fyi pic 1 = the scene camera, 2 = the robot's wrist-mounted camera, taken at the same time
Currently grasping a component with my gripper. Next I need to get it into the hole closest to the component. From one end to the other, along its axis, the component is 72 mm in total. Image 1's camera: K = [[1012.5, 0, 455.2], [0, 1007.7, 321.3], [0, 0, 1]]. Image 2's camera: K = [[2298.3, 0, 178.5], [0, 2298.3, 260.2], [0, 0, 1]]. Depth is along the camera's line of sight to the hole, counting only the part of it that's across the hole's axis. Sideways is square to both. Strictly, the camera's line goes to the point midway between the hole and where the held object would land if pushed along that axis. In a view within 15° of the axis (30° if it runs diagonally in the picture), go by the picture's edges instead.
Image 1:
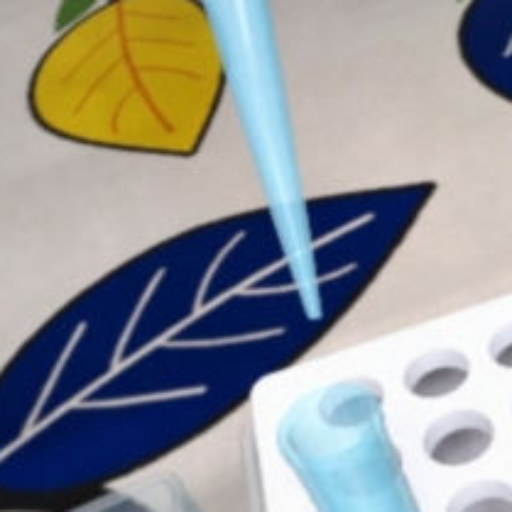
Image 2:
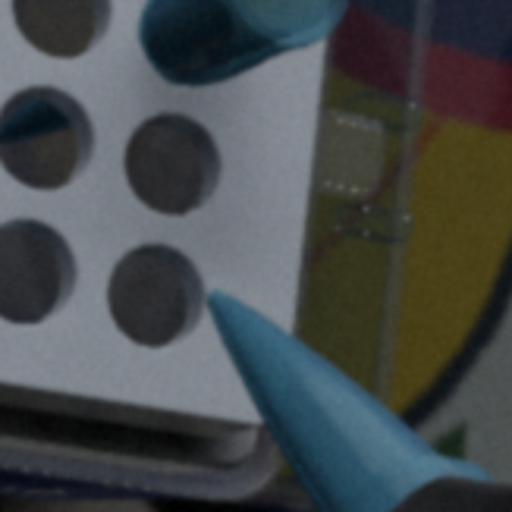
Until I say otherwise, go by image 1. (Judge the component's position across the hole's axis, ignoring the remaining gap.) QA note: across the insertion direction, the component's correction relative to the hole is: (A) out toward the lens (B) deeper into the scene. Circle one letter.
A
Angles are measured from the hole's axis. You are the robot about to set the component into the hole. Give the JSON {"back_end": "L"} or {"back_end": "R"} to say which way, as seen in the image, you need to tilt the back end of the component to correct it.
{"back_end": "L"}
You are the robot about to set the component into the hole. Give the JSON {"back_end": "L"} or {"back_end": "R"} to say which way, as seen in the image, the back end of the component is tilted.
{"back_end": "R"}
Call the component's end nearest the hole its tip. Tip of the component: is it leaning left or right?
Left.
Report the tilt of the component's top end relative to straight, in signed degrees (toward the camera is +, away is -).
-20.2°
